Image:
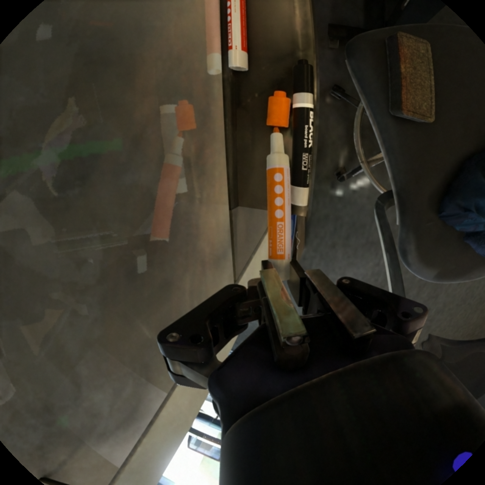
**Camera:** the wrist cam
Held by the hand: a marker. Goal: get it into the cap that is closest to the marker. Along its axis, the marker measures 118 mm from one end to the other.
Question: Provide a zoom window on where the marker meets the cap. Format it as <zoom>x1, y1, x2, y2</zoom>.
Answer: <zoom>220, 90, 320, 190</zoom>
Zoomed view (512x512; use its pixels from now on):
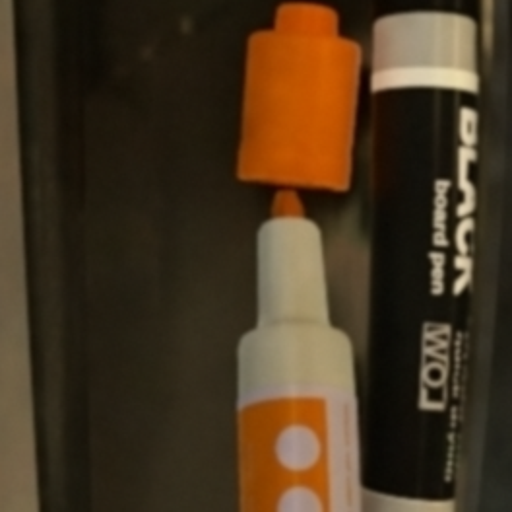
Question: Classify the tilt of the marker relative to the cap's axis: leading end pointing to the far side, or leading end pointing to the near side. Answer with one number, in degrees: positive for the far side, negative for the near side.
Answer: 25.0
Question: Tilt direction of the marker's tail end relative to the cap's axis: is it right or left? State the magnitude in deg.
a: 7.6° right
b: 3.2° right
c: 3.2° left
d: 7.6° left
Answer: a
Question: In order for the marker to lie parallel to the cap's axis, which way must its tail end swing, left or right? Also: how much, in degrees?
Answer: 7.6° left
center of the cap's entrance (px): [292, 183]
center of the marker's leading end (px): [286, 191]
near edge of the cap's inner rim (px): [292, 182]
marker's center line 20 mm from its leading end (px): [292, 309]
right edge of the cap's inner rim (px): [336, 189]
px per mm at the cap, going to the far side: 0.2
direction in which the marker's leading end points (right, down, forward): [-0.01, -1.00, -0.06]
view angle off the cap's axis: 87.7°
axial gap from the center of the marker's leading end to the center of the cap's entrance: 2 mm
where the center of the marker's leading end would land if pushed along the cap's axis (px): [287, 180]
